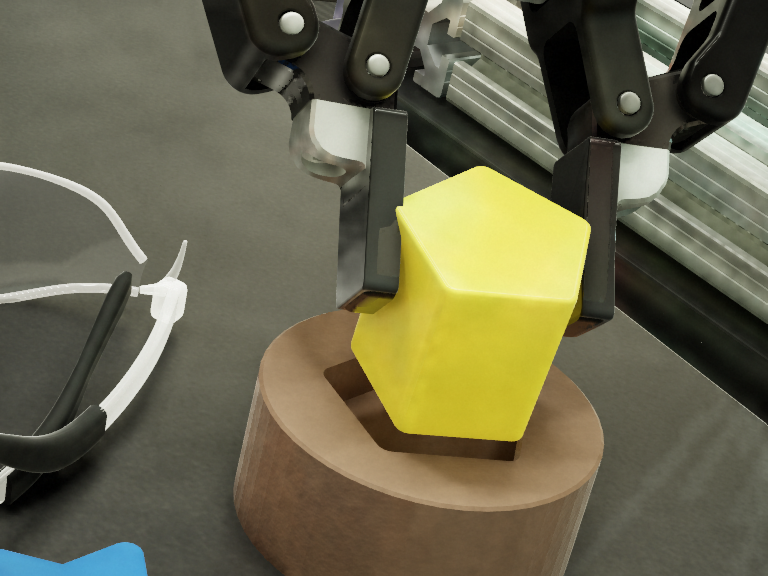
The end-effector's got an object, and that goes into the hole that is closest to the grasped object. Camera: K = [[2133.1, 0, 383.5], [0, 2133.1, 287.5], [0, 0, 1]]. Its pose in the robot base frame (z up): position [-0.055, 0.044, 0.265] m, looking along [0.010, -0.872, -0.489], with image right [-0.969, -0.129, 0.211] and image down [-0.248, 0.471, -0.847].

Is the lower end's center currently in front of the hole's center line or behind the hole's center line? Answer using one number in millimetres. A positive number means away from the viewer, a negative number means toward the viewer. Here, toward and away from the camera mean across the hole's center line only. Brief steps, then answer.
Lower end at (447, 376), hole at (433, 400)
Gap along the axis ≈ 7.8 mm
Pushed straight in, it lands at (439, 407)
Its miss has a component of 4.7 px toward the viewer
Scale that way ≈ 2.54 px/mm
Offset = 4.7 / 2.54 = 1.9 mm
Answer: -1.9
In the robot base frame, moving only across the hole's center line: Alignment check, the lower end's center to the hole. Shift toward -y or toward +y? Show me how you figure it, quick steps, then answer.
Move to the right ≈ -1.6 mm, along [-1.00, 0.03, 0.00]
Move away from the viewer ≈ 1.8 mm, along [-0.03, -1.00, 0.00]
y: -1.6 × 0.03 + 1.8 × -1.0 = -1.8 mm
Answer: -y
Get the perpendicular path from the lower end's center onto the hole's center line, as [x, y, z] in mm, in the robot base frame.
[1.5, -1.9, 0.0]
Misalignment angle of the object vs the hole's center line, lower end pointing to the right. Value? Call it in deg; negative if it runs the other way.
-3
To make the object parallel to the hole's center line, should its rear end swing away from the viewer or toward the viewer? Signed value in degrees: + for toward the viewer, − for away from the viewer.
-12
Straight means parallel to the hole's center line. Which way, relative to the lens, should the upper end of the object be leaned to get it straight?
Away from the lens
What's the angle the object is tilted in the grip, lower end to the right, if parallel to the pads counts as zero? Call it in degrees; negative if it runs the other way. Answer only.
+2
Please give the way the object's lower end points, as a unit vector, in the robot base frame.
[0.05, -0.20, -0.98]
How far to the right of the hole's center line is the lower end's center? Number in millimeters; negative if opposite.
+1.6
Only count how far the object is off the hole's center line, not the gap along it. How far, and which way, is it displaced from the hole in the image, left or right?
1.6 mm right
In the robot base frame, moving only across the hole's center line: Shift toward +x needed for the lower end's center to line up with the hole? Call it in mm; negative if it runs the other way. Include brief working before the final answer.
Move to the right ≈ -1.6 mm, along [-1.00, 0.03, 0.00]
Move away from the viewer ≈ 1.8 mm, along [-0.03, -1.00, 0.00]
x: -1.6 × -1.0 + 1.8 × -0.03 = 1.5 mm
Answer: +1.5
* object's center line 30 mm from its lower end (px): (485, 270)
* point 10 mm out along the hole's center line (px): (444, 360)
